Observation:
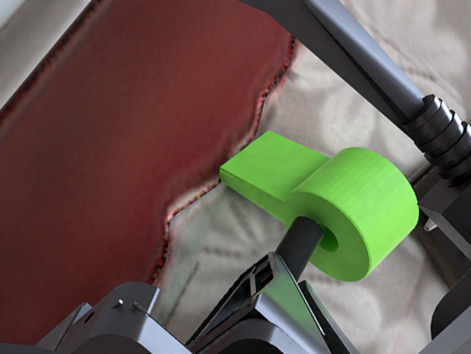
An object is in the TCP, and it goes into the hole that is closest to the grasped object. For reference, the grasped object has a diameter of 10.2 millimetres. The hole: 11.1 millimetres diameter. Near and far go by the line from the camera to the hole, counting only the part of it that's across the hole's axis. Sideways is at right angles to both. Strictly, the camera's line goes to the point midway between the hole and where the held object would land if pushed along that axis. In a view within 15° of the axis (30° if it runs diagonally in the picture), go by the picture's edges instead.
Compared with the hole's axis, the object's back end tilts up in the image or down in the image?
down
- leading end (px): [308, 227]
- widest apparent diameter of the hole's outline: 36 px
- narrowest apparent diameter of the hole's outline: 19 px
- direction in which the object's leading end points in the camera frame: [0.47, -0.68, 0.56]
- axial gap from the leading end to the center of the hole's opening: 2.8 mm
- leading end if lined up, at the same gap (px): [318, 242]
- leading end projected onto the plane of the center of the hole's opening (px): [314, 222]
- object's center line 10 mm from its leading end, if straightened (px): [287, 246]
